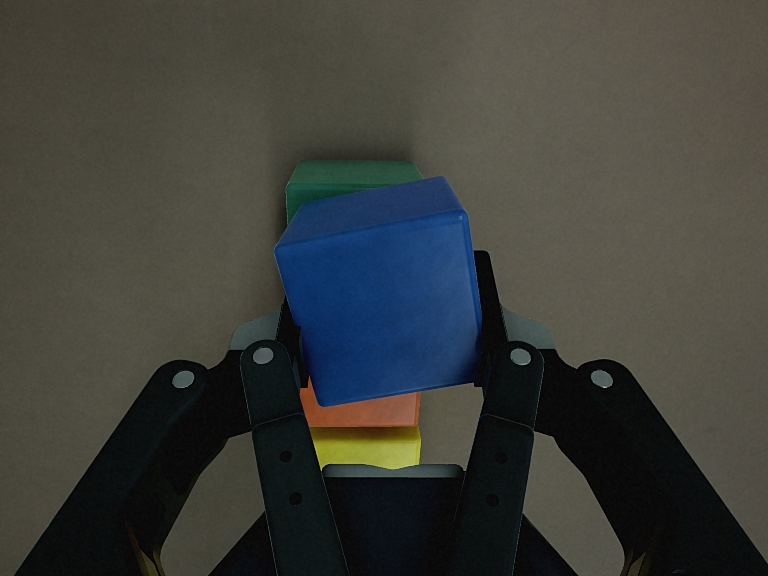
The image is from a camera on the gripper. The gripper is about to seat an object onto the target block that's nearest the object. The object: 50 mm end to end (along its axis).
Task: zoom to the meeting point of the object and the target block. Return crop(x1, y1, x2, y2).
crop(170, 40, 540, 410)
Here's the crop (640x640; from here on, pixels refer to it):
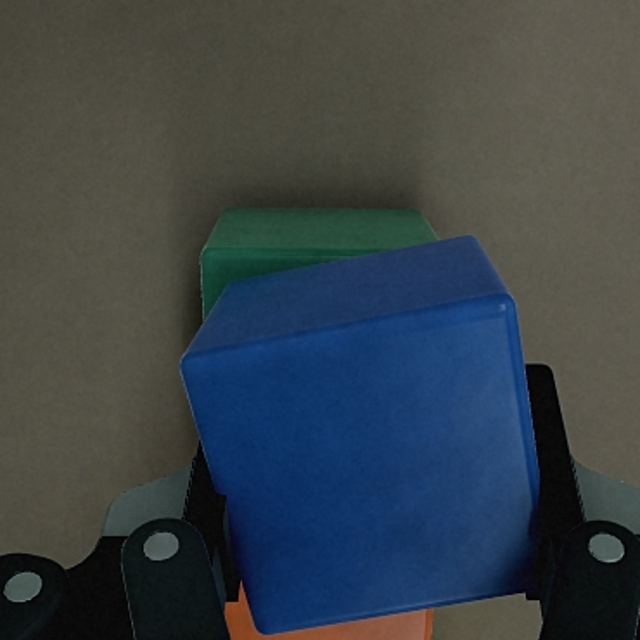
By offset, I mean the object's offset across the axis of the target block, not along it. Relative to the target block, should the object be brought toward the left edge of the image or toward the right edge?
It should be brought toward the left edge.
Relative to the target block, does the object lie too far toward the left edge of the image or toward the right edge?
It lies too far toward the right edge.
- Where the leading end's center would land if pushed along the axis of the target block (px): (372, 369)
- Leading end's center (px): (373, 375)
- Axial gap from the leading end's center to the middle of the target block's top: 4.0 mm
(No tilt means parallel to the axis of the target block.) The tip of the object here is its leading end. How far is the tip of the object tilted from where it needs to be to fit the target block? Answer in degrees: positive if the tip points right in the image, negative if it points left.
+3°
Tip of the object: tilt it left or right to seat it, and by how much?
Left by 3°
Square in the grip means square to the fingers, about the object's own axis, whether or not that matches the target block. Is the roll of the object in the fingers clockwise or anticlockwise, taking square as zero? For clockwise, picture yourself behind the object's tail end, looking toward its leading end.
Anticlockwise
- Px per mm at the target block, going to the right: 4.8
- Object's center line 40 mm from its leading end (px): (375, 456)
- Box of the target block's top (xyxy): [198, 250, 451, 478]
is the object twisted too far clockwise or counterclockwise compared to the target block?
counterclockwise
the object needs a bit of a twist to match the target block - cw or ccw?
cw
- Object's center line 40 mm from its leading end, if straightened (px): (389, 460)
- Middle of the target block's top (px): (326, 370)
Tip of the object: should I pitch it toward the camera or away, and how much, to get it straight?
Toward, 2°
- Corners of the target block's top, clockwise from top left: (198, 250), (451, 252), (438, 476), (211, 478)
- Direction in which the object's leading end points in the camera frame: [0.00, -0.38, 0.92]
